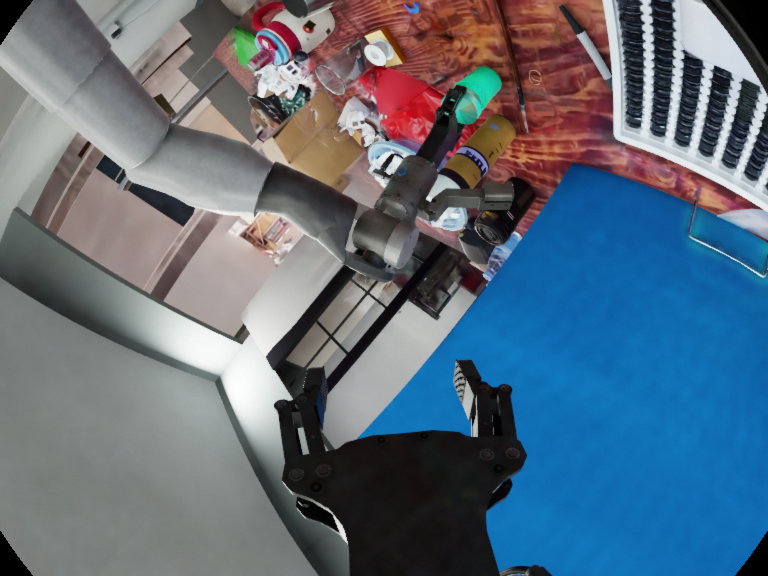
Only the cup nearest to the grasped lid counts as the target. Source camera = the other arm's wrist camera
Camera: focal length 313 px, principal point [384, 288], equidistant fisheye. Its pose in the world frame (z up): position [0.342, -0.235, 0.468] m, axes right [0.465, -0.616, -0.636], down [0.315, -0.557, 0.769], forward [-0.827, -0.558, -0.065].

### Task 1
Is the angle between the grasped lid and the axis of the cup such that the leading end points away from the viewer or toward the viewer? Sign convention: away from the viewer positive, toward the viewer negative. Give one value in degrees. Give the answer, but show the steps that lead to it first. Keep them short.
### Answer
If it were straight, the grasped lid would be seen about 51° from end-on
It's seen about 48° from end-on
Its back end leans 51 - 48 = 3° toward the viewer, so its leading end points away from the viewer
Final answer: 3
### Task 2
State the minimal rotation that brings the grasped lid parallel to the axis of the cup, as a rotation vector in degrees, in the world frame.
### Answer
[-6, -7, 0]
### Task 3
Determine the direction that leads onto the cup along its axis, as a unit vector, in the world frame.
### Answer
[0.00, 0.00, -1.00]
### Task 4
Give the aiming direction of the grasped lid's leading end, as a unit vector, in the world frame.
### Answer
[-0.12, 0.10, -0.99]
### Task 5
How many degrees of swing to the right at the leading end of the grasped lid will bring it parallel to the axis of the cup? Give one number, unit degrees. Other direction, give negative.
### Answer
8
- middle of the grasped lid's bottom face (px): [462, 104]
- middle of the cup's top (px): [467, 99]
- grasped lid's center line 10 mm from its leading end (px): [460, 108]
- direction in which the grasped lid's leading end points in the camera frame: [0.51, -0.85, 0.11]
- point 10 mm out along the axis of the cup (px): [464, 102]
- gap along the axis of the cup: 14.2 mm
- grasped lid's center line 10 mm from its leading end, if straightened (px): [459, 107]
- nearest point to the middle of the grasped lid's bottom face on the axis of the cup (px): [462, 103]
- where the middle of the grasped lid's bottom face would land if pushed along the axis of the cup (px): [467, 100]
